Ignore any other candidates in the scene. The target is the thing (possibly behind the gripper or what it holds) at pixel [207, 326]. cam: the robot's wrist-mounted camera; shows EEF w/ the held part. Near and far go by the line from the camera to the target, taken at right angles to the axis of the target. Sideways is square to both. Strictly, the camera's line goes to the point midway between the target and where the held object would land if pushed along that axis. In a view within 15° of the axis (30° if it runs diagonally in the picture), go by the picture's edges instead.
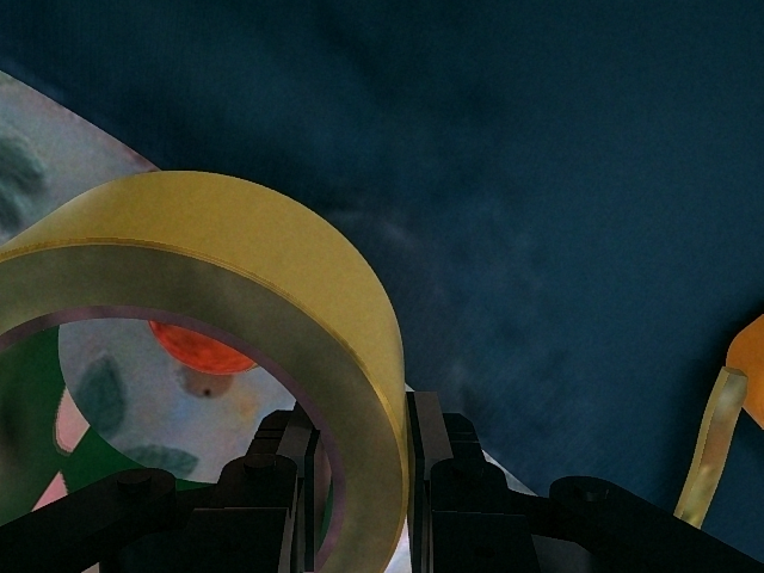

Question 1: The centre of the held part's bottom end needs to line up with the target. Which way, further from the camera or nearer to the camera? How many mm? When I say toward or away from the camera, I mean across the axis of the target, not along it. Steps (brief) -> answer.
Leading end at (203,367), target at (207,326)
Gap along the axis ≈ 17.5 mm
Pushed straight on, it lands at (218,338)
Its miss has a component of 6.0 px further from the camera
Scale that way ≈ 3.2 px/mm
Offset = 6.0 / 3.2 = 1.9 mm
=> nearer, 1.9 mm
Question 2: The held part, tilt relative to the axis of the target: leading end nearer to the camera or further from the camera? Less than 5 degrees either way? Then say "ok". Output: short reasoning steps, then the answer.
Leading end at (203,367)
30 mm back along its center line: (169,436)
If it were straight, that would be at (170,430)
The difference has a component of 5.7 px further from the camera
At about 3.91 px/mm, that's 5.7 / 3.91 = 1.5 mm
Its rear end leans asin(1.5 / 30) = 3° that way, so its leading end points nearer to the camera
=> ok
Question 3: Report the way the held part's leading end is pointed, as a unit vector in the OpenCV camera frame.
[0.01, -0.39, 0.92]
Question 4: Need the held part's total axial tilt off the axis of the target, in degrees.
3 degrees
